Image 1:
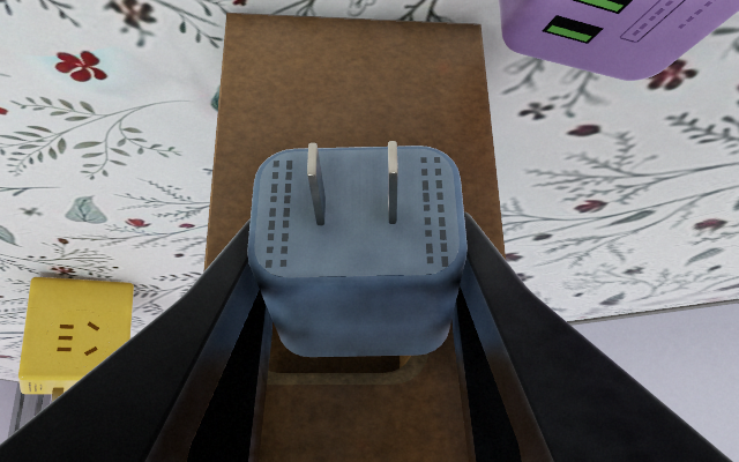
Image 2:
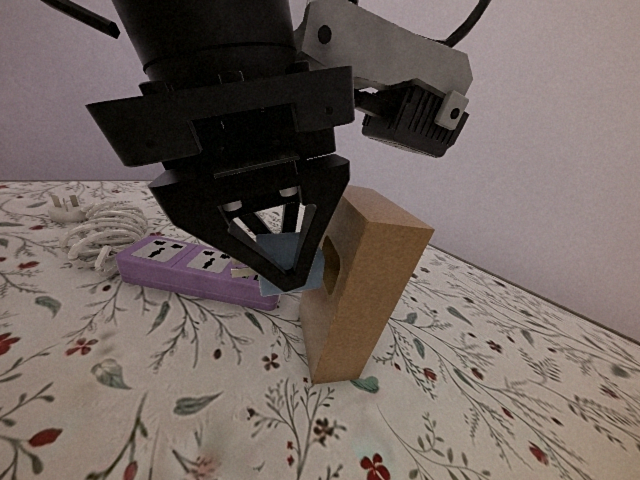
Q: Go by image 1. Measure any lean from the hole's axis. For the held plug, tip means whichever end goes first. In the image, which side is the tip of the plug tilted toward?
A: Right
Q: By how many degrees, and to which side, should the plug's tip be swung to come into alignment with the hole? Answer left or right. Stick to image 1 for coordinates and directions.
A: 7 degrees, left
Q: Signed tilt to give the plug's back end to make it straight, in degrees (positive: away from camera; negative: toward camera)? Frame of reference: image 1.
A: -5°
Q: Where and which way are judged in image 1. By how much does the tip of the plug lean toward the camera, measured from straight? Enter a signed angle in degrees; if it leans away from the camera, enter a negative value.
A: 5°
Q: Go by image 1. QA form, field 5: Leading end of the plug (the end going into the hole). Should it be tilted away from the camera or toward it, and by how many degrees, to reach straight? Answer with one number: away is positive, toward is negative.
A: 5°
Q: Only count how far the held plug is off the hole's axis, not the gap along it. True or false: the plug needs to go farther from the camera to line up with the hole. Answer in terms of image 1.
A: False
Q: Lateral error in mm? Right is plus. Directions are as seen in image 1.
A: 6.7 mm
